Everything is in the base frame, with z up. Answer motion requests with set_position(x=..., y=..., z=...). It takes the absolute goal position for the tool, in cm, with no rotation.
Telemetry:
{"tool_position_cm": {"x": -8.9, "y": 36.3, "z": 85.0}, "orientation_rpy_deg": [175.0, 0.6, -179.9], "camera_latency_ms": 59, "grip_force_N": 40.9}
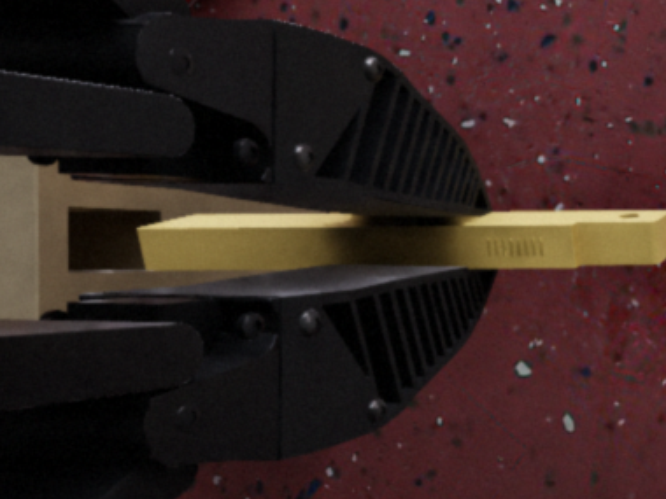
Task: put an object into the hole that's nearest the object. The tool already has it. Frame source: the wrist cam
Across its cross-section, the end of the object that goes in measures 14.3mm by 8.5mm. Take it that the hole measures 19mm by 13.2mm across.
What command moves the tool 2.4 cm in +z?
set_position(x=-8.9, y=36.3, z=87.4)
